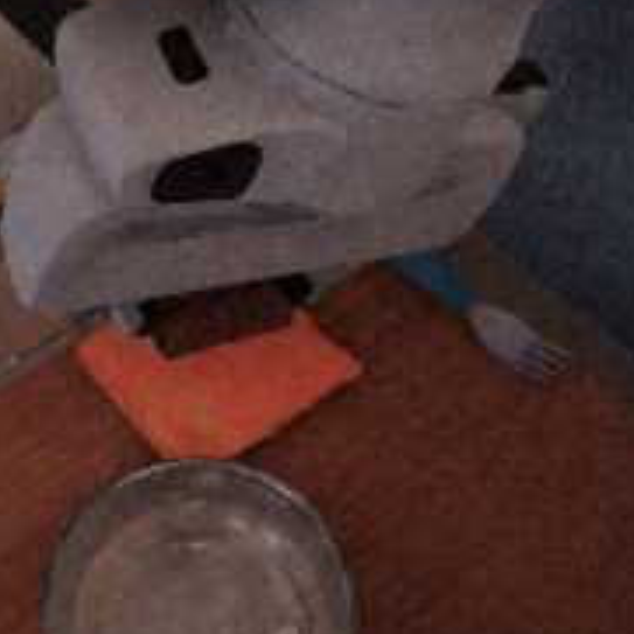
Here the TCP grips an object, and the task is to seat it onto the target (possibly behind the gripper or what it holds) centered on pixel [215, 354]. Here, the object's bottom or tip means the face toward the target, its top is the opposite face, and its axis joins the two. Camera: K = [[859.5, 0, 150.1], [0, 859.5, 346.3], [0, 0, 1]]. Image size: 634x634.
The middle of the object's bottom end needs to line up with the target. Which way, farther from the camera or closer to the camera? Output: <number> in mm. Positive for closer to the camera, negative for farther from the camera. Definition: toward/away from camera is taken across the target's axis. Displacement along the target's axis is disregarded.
-2.3

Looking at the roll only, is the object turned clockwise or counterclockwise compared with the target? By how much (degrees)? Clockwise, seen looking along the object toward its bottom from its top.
clockwise, 12 degrees

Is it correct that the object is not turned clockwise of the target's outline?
No

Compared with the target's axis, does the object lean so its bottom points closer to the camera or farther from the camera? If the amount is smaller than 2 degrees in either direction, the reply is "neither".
closer
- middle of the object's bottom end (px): (214, 315)
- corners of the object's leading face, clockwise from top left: (131, 304), (257, 273), (294, 326), (164, 362)
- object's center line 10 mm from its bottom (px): (219, 301)

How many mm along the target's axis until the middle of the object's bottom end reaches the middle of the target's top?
Unclear from this far: about 8 to 52 mm. A closer look would help.
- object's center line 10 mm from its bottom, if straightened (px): (213, 303)
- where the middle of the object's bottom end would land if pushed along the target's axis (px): (215, 358)
